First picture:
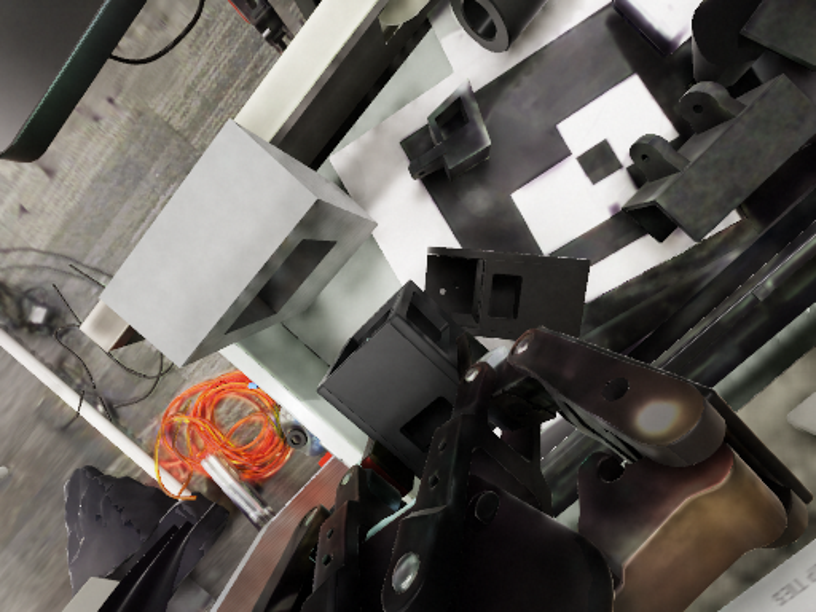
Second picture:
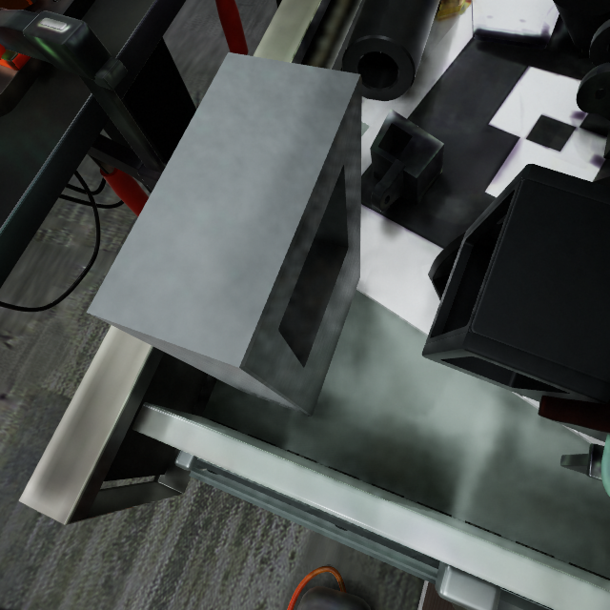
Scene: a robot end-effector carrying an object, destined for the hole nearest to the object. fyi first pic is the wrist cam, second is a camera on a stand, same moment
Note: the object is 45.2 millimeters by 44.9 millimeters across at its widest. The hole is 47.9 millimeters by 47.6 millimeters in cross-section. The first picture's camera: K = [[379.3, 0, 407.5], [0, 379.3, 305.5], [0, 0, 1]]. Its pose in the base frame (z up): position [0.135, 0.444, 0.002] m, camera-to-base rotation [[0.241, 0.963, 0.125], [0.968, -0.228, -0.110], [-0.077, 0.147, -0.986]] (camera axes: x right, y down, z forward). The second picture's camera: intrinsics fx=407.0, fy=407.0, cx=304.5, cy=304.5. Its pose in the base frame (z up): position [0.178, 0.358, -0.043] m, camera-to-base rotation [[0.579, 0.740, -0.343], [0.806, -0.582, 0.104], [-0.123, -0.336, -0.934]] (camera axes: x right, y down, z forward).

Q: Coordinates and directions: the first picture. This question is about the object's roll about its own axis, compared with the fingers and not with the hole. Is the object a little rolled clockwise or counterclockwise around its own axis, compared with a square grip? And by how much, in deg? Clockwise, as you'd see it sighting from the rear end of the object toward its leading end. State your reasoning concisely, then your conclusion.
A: Across its leading end, its midline runs from (332, 363) to (404, 292)
Square in the fingers, that would run from (331, 363) to (404, 292)
So it's rolled about 1° counterclockwise
Answer: 1° counterclockwise
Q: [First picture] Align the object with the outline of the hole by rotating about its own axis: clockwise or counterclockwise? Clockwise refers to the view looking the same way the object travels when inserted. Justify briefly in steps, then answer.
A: Across its leading end, its midline runs from (332, 363) to (404, 292)
Matched to the hole, that would run from (330, 366) to (404, 290)
So it's rolled about 9° counterclockwise
Answer: clockwise
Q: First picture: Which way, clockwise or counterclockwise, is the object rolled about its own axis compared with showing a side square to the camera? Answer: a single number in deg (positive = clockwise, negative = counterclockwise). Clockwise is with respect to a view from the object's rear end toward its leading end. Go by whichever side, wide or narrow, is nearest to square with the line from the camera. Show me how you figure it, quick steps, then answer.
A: Across its leading end, its midline runs from (332, 363) to (404, 292)
Square to the camera, that would run from (328, 370) to (403, 289)
So it's rolled about 25° counterclockwise
Answer: -25
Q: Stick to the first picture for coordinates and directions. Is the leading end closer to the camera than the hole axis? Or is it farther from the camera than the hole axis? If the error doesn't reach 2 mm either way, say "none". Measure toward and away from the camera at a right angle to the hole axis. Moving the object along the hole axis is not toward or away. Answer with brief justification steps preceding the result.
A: The first picture: leading end at (366, 329), hole at (287, 282)
The second picture: leading end at (464, 275), hole at (321, 279)
Let g be the gap along the axis, d the offset away from the first picture's camera, and s the offset downward in the first picture
s ≈ -7.4 mm
In the first picture it looks 35.1 mm out along the axis: 0.97 g + 0.22 d = 35.1
In the second picture it looks -11.7 mm across the axis (down is positive): 0.62 d + 0.79 s = -11.7
Solving: g = 38.3 mm, d = -9.4 mm
Answer: closer
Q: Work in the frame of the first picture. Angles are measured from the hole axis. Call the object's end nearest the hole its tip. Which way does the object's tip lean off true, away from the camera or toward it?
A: Toward
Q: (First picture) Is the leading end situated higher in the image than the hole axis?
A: yes
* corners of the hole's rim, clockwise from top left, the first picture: (302, 238), (338, 241), (277, 313), (223, 335)
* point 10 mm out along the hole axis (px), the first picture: (305, 298)
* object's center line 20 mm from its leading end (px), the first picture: (401, 361)
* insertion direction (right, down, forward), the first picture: [-0.74, -0.67, -0.04]
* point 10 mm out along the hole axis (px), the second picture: (353, 288)
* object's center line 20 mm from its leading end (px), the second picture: (538, 302)
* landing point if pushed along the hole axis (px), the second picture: (330, 239)
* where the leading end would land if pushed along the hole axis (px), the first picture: (296, 266)
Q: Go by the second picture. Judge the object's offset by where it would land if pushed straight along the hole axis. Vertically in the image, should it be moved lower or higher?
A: Lower
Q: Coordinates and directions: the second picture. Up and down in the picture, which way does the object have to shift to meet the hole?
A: Down
